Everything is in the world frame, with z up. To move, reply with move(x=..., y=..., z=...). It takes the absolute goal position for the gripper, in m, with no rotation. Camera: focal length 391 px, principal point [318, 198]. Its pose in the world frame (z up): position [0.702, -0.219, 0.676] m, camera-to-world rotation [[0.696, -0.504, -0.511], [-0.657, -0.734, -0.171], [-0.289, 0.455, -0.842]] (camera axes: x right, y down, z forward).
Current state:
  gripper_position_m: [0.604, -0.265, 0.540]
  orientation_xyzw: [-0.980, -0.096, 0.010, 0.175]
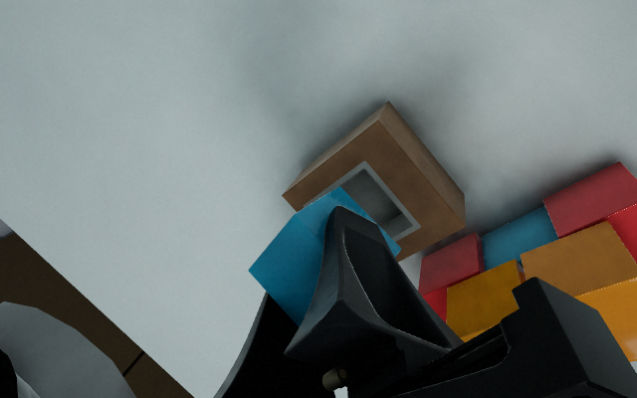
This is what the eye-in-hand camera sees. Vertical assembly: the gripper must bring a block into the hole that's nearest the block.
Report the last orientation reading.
[-0.980, -0.096, 0.010, 0.175]
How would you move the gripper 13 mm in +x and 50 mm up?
move(x=0.617, y=-0.265, z=0.590)
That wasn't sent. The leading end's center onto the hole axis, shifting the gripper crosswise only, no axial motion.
move(x=0.603, y=-0.268, z=0.540)
